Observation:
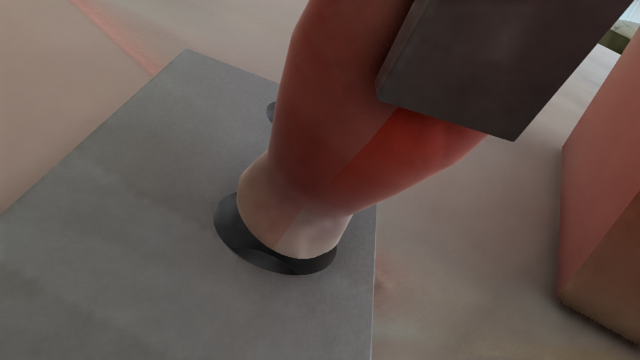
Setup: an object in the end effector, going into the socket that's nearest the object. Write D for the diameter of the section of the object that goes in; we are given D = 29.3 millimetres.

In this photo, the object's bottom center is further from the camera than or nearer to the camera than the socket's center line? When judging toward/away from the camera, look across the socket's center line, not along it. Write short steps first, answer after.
Bottom at (286, 213), socket at (276, 229)
Gap along the axis ≈ 7.4 mm
Pushed straight in, it lands at (276, 236)
Its miss has a component of 7.1 px nearer to the camera
Scale that way ≈ 2.36 px/mm
Offset = 7.1 / 2.36 = 3.0 mm
So: nearer

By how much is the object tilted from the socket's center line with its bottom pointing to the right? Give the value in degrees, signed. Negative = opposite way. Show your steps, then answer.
Bottom at (286, 213)
30 mm back along its center line: (353, 126)
If it were straight, that would be at (329, 104)
The difference has a component of 29.9 px to the right
At about 4.72 px/mm, that's 29.9 / 4.72 = 6.3 mm
Its top leans asin(6.3 / 30) = 12° that way, so its bottom points to the left
So: -12

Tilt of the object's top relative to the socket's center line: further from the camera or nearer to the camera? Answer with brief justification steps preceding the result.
If it were straight, the object would be seen about 57° from end-on
It's seen about 50° from end-on
Its top leans 57 - 50 = 7° nearer to the camera, so its bottom points further from the camera
So: nearer
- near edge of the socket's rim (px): (261, 268)
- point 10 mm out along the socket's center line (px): (289, 197)
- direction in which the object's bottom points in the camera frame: [-0.50, 0.64, 0.58]
